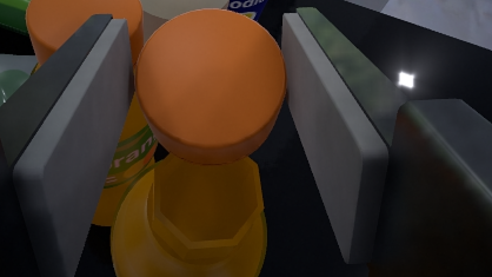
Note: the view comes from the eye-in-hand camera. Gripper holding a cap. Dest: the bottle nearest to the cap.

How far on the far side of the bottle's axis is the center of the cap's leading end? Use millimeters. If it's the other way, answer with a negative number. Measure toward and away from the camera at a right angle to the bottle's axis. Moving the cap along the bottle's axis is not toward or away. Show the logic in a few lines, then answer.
Lower end at (212, 99), bottle at (209, 188)
Gap along the axis ≈ 7.7 mm
Pushed straight on, it lands at (208, 114)
Its miss has a component of 69.1 px away from the camera
Scale that way ≈ 3.81 px/mm
Offset = 69.1 / 3.81 = 18.1 mm
So: 18.1

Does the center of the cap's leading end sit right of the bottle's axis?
No

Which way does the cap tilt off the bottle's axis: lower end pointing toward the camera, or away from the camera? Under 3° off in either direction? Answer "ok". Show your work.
Lower end at (212, 99)
10 mm back along its center line: (211, 84)
If it were straight, that would be at (218, 77)
The difference has a component of 8.1 px toward the camera
At about 3.72 px/mm, that's 8.1 / 3.72 = 2.2 mm
Its top leans asin(2.2 / 10) = 13° that way, so its lower end points away from the camera
So: Away

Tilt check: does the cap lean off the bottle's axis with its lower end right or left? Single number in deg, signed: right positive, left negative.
5
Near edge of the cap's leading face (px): (190, 164)
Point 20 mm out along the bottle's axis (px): (223, 154)
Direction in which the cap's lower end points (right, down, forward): [-0.04, 0.45, 0.89]
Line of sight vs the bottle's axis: 19°
